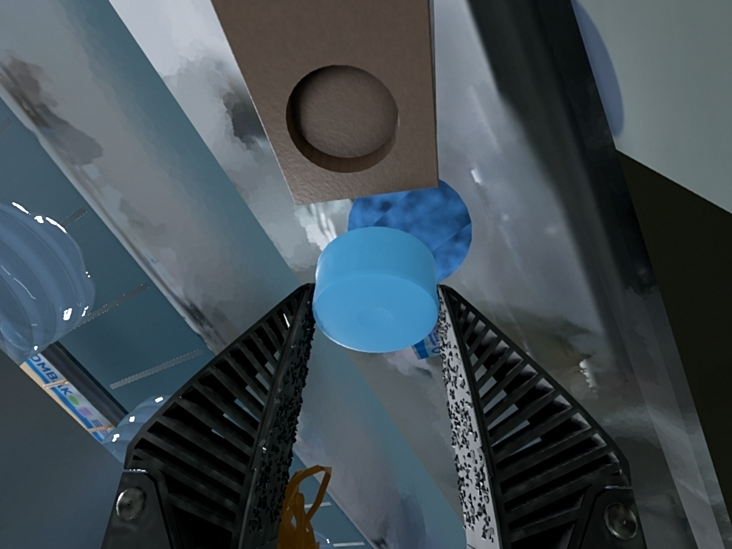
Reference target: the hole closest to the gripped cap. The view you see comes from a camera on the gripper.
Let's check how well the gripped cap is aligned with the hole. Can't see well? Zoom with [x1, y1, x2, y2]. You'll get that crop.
[140, 0, 550, 410]
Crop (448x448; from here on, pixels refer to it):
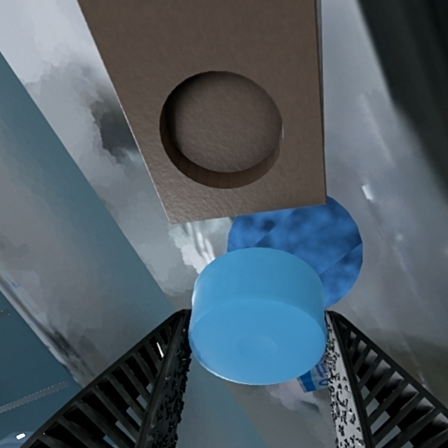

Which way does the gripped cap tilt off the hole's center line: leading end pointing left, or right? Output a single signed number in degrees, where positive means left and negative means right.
-1

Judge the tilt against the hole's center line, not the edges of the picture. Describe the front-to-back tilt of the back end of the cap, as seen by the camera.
Leaning toward the camera

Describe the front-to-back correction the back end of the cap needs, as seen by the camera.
Leaning away from the camera

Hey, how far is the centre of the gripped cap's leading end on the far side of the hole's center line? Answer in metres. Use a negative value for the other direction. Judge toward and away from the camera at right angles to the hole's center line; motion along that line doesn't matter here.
0.0182

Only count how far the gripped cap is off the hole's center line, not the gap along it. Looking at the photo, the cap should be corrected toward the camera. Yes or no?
Yes
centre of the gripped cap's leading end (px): (258, 299)
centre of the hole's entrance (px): (221, 136)
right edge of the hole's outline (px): (283, 141)
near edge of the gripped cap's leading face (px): (265, 247)
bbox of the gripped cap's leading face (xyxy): [193, 247, 323, 340]
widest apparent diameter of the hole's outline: 126 px
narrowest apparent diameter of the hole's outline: 116 px
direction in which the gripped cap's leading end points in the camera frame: [0.04, -0.70, 0.71]
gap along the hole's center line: 0.0466 m
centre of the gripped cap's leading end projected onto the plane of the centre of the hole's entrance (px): (260, 191)
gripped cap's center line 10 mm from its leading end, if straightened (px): (257, 330)
